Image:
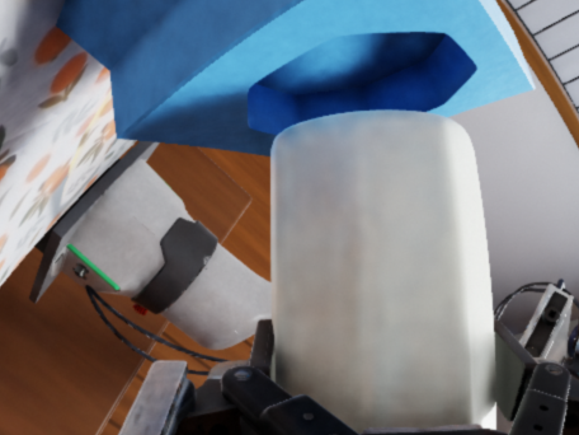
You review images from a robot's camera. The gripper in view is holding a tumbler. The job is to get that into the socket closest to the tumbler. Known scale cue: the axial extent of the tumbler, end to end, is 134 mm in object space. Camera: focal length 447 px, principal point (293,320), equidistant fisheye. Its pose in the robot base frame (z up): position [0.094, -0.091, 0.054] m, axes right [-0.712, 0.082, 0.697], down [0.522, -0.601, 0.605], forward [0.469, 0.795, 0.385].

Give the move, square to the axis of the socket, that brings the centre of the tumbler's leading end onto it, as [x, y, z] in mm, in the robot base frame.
[-5.3, -16.1, -8.8]
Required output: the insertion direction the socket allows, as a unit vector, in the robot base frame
[-0.38, 0.54, -0.75]
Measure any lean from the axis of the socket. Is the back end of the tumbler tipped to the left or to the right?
left
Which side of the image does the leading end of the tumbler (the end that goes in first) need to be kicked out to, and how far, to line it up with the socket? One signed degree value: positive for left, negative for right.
9°
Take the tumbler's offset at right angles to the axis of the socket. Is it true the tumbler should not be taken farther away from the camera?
Yes
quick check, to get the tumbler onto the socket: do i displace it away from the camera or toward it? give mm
toward the camera, 19.1 mm
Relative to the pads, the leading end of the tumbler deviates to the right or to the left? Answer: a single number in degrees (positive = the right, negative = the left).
-4
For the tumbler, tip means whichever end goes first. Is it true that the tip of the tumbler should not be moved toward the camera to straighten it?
Yes
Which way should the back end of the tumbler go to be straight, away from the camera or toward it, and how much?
Toward the camera, 7 degrees.
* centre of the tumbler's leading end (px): (368,132)
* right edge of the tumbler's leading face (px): (462,128)
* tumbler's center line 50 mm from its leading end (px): (378,277)
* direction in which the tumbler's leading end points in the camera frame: [-0.08, -0.98, -0.20]
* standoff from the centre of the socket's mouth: 6.0 mm
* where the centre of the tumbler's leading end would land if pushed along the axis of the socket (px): (363,116)
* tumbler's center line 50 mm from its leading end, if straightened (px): (402,275)
